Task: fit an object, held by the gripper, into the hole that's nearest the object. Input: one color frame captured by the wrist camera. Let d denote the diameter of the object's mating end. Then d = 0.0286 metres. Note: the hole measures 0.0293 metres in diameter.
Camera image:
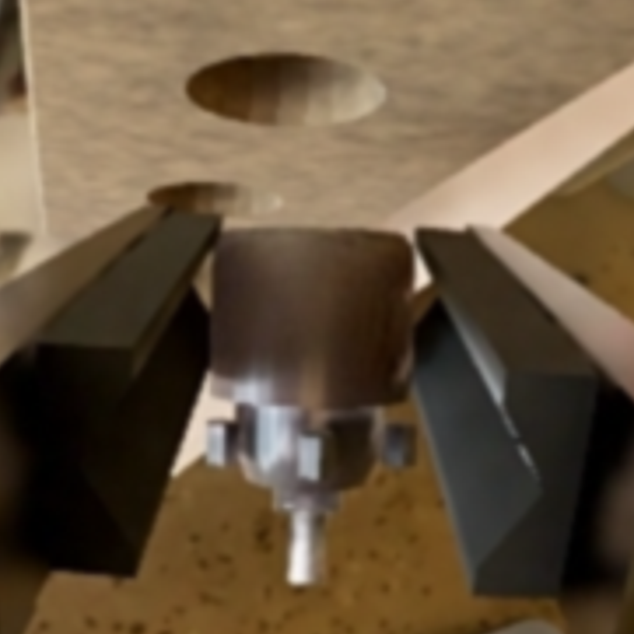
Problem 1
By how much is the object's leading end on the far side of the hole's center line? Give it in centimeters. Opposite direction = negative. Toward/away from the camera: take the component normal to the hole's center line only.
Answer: -0.05
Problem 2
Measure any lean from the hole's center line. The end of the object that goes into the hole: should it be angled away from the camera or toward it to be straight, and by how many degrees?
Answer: Away from the camera, 9°
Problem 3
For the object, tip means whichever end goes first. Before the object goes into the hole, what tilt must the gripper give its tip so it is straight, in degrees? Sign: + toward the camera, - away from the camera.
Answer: -9°
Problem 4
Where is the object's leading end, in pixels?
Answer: (314, 233)
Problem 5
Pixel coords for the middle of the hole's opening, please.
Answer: (285, 93)
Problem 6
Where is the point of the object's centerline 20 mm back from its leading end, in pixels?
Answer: (311, 373)
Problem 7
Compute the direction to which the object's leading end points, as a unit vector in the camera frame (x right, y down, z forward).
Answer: [0.02, -0.99, -0.10]
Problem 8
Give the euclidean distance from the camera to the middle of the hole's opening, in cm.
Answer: 13.5 cm
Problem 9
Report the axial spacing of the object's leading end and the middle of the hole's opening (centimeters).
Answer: 2.14
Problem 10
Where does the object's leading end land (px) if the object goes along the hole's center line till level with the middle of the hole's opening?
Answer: (318, 93)
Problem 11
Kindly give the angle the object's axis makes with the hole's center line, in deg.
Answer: 9
